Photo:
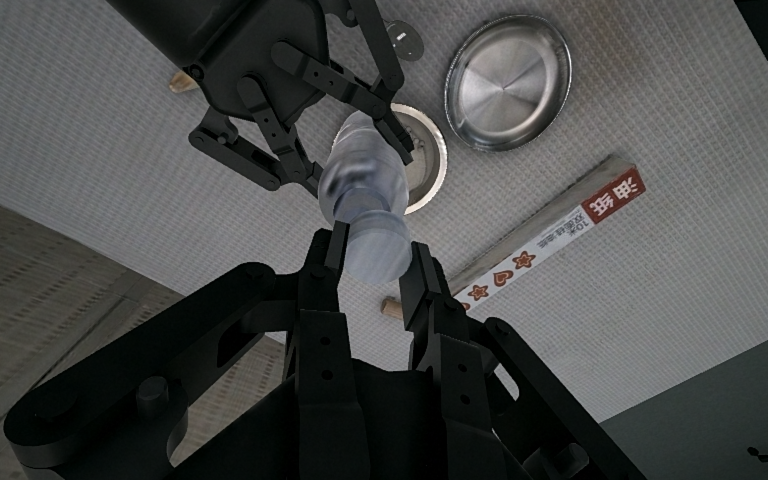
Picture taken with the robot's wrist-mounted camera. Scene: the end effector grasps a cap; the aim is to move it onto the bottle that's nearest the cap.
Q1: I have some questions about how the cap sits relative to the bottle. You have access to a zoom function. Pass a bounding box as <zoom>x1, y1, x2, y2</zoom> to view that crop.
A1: <zoom>290, 160, 430, 300</zoom>
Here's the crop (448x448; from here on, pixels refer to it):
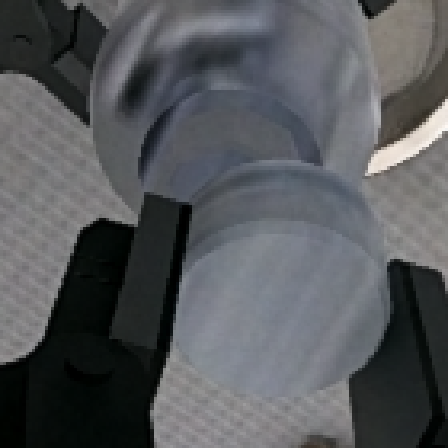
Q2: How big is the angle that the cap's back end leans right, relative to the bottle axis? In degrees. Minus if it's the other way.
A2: -0.2
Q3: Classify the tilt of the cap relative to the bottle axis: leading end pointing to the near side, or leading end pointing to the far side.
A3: Near side
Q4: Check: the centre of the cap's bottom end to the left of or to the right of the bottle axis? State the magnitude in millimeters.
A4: Right, 8 mm
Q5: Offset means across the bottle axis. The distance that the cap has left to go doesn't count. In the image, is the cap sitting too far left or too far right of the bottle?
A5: Right
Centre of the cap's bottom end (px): [279, 249]
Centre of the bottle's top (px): [226, 213]
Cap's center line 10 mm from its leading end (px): [278, 290]
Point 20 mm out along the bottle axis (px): [220, 282]
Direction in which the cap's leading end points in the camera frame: [0.00, -0.59, 0.81]
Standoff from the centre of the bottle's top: 11 mm
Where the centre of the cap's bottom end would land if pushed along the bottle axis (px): [279, 212]
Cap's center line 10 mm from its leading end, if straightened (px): [278, 286]
